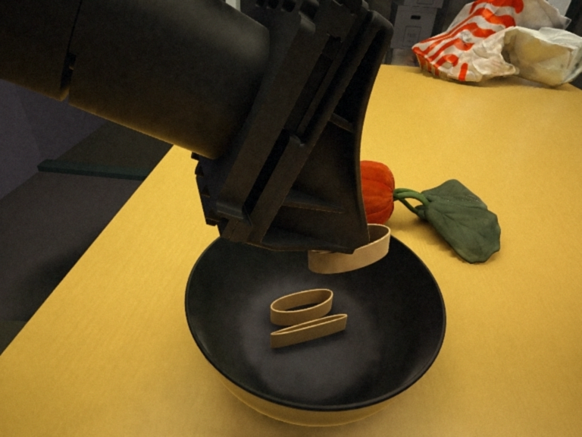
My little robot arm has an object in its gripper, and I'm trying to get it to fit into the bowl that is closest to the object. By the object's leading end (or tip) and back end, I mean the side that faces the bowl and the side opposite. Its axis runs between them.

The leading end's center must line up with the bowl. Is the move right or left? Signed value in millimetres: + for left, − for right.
+18.8

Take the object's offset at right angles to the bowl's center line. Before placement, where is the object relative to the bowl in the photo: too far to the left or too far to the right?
It's too far to the right.

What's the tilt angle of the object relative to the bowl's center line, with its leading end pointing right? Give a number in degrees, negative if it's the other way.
+5.9

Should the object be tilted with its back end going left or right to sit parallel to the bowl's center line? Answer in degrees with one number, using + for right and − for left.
+5.9

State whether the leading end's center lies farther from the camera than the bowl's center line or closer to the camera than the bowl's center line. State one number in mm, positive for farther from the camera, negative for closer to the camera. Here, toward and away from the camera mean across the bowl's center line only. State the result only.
-5.1

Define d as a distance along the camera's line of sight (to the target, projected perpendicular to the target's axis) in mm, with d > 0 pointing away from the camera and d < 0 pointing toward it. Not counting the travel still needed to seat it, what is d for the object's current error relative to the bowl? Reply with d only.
-5.1
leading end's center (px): [348, 258]
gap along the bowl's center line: 29.8 mm
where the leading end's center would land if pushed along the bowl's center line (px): [342, 292]
